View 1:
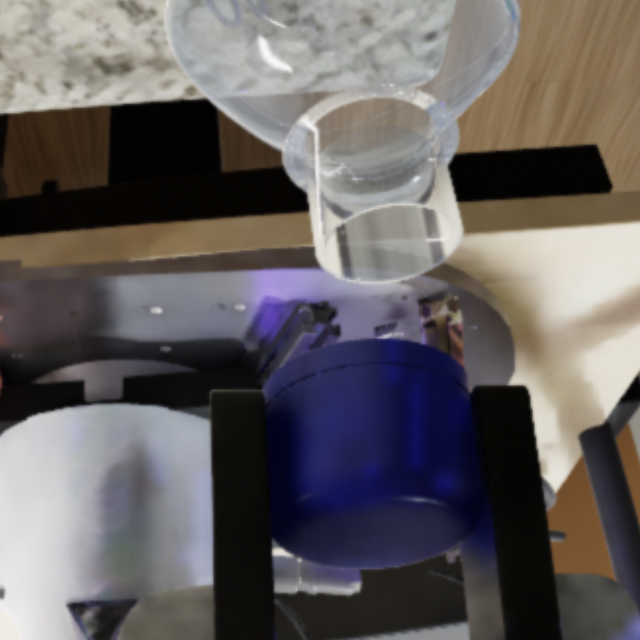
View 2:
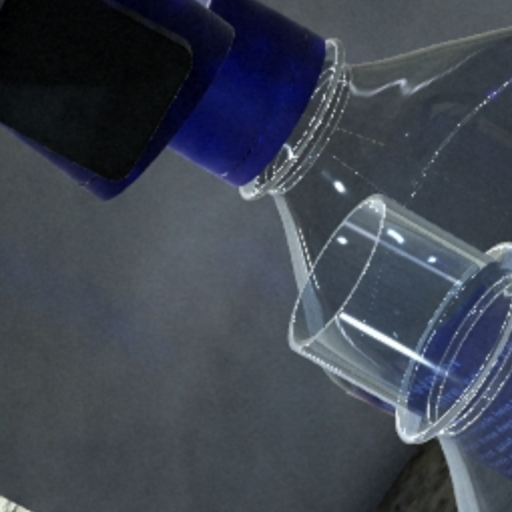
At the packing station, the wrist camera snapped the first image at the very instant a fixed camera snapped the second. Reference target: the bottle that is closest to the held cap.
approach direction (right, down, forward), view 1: [-0.15, -0.82, 0.55]
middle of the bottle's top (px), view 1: (389, 243)

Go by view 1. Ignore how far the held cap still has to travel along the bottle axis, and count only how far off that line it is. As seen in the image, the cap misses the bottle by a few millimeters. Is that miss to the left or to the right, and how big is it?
To the left, 8 mm

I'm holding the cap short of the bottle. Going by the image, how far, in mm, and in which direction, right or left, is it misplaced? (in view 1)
8 mm, left
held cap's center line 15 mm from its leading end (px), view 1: (374, 489)
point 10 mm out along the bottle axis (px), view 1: (399, 293)

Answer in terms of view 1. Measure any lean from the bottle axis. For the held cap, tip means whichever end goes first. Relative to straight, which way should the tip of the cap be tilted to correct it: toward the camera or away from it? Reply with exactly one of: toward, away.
toward

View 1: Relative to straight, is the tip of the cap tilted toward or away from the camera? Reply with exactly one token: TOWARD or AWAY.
AWAY
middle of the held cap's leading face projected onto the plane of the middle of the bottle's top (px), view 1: (338, 226)

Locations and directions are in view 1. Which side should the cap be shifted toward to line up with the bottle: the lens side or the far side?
the far side

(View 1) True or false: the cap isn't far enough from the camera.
True
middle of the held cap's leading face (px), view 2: (167, 114)
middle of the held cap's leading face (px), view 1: (365, 396)
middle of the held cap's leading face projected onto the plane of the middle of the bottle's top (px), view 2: (350, 218)
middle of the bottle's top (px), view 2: (337, 272)
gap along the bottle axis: 30 mm
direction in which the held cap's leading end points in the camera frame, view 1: [-0.08, -0.76, 0.64]

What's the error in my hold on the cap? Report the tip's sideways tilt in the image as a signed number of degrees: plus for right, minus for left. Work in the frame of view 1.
3°

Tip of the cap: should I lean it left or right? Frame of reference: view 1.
Left.
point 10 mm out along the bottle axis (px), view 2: (277, 238)

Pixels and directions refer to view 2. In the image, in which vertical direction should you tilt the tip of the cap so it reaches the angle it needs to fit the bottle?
Up
